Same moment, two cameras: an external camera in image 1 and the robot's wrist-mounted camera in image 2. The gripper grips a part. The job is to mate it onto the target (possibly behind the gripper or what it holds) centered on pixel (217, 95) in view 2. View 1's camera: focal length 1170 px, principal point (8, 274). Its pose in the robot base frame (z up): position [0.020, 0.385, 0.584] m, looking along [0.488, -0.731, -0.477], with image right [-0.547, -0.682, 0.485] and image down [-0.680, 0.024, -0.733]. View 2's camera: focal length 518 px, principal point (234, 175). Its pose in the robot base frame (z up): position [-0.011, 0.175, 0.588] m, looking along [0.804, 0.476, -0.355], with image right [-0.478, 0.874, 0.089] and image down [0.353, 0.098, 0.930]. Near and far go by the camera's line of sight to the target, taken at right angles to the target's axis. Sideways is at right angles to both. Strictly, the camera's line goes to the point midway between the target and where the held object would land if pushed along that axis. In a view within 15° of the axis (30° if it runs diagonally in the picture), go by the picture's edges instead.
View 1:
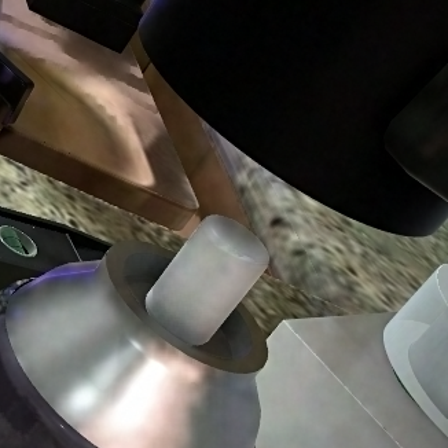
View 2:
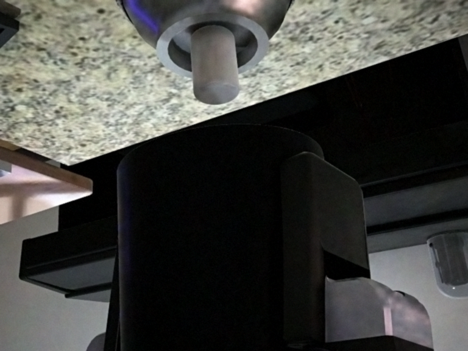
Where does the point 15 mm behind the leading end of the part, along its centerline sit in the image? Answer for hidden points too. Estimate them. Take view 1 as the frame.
(354, 32)
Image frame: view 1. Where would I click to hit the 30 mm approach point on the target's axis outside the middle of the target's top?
(366, 74)
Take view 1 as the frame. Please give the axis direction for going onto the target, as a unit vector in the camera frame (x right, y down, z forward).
[-0.49, 0.73, 0.48]
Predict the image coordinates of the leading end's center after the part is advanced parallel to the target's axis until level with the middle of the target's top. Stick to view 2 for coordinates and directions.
(215, 104)
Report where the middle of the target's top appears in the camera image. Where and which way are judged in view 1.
(240, 236)
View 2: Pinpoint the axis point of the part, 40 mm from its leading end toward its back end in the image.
(236, 334)
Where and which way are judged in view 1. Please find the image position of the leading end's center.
(289, 119)
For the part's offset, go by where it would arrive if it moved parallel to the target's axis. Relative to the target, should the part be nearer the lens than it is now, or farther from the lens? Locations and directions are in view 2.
Nearer
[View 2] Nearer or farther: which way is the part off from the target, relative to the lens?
Farther
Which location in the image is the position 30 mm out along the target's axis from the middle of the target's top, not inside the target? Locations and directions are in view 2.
(227, 206)
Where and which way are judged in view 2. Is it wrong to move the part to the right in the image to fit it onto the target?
No
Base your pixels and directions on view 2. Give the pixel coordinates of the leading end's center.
(221, 169)
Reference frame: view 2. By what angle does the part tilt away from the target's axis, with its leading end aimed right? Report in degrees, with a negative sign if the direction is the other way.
0
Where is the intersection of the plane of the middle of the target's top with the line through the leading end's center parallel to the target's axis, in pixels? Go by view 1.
(215, 217)
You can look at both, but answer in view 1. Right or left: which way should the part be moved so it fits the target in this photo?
right
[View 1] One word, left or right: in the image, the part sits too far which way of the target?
left
